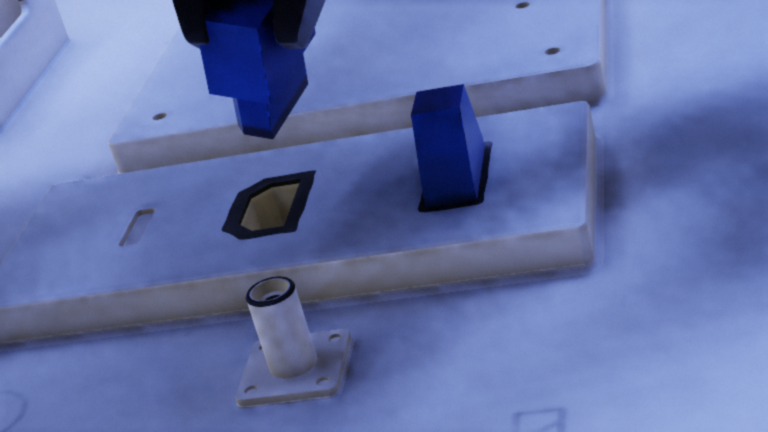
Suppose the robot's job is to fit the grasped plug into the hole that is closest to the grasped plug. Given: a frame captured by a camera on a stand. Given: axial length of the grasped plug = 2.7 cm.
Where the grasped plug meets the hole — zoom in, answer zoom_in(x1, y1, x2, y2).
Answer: zoom_in(50, 0, 430, 380)
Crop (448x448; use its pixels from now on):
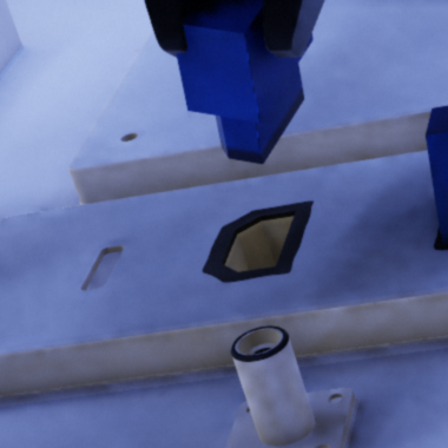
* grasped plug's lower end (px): [261, 127]
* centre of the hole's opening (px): [259, 241]
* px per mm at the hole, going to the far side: 2.7
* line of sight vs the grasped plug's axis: 52°
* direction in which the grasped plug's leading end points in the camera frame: [0.09, 0.73, 0.68]
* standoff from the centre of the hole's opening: 20 mm
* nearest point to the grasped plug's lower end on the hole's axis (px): [224, 131]
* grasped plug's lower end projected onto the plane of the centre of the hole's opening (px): [294, 238]

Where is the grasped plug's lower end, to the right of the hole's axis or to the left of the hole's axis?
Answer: right

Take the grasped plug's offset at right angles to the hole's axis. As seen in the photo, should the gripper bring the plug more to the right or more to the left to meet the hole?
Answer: It should bring it more to the left.

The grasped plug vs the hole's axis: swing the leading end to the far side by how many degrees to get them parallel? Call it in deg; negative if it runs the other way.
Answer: -16

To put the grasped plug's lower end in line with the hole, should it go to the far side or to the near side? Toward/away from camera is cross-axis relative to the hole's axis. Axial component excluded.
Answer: far side

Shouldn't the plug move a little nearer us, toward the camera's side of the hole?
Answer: No

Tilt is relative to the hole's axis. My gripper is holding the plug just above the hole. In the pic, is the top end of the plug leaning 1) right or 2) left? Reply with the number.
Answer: 1

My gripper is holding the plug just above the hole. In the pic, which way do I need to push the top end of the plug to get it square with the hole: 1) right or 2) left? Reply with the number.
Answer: 2
